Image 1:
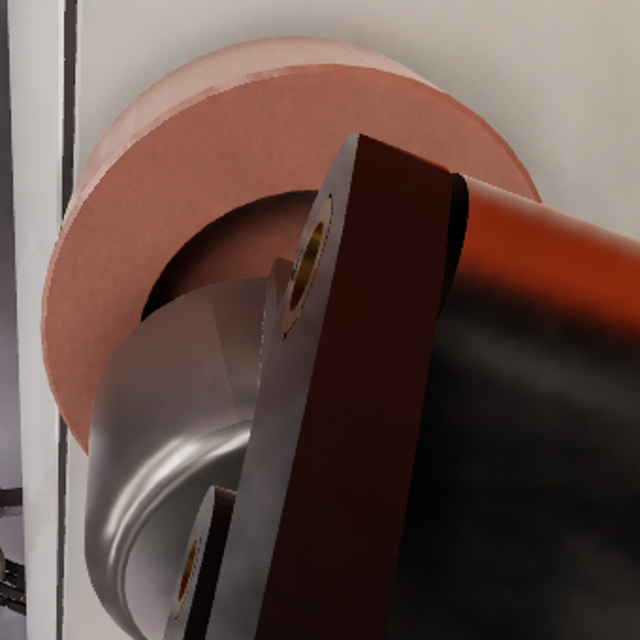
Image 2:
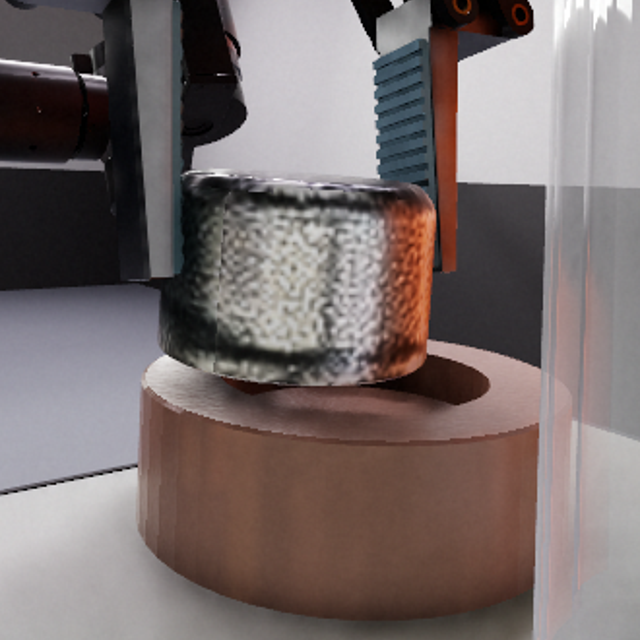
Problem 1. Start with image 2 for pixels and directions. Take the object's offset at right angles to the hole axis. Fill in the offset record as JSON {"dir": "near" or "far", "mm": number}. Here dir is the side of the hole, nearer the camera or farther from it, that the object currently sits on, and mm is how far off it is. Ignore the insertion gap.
{"dir": "near", "mm": 2}
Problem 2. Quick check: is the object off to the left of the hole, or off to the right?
It's off to the left.
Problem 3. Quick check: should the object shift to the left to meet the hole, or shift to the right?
It should shift to the right.
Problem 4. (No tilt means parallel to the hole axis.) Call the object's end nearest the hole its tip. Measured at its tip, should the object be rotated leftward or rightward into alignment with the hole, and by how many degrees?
Rightward, 2°
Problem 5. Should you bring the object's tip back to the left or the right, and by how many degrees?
The right, 2°
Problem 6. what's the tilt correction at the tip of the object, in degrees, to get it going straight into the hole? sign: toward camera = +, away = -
+2°
